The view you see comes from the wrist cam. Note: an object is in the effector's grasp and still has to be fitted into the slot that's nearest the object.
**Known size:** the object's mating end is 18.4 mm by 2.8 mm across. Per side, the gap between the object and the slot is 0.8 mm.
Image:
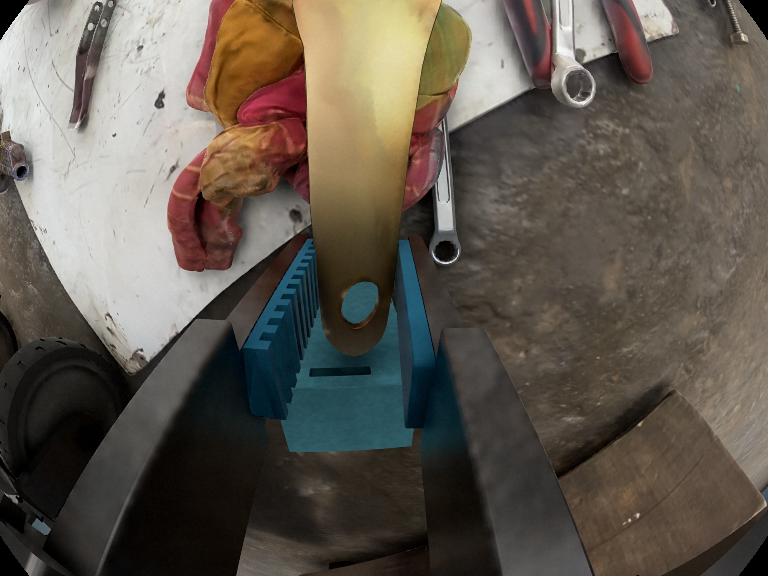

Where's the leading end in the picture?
[354, 353]

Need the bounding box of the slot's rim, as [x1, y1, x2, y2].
[309, 366, 371, 376]

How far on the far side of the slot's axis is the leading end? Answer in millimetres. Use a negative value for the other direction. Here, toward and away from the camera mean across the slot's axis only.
-2.7

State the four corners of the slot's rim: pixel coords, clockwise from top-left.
[309, 368], [370, 366], [371, 374], [309, 376]

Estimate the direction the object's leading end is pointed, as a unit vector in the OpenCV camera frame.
[-0.04, 0.90, 0.44]

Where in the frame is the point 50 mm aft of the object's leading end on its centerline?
[354, 181]

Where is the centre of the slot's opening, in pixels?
[340, 371]

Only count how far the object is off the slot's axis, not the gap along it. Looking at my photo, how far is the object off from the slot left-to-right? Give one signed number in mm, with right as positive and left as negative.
+4.8 mm

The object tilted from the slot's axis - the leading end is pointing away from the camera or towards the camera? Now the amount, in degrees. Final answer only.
away, 2°

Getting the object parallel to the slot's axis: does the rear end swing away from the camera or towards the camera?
away
